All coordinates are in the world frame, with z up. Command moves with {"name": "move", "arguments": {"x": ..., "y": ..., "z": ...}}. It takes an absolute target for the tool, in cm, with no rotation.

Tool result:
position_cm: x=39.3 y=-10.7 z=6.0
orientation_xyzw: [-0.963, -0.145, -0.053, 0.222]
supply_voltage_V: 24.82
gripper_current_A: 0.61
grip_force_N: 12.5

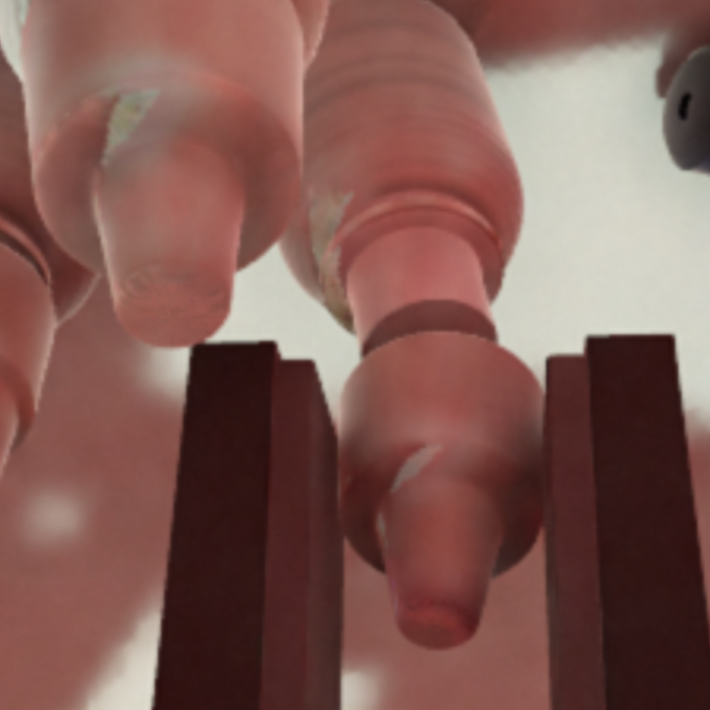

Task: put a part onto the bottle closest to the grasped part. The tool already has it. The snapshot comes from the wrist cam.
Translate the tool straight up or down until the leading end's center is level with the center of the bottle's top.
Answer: {"name": "move", "arguments": {"x": 39.3, "y": -10.7, "z": 5.4}}
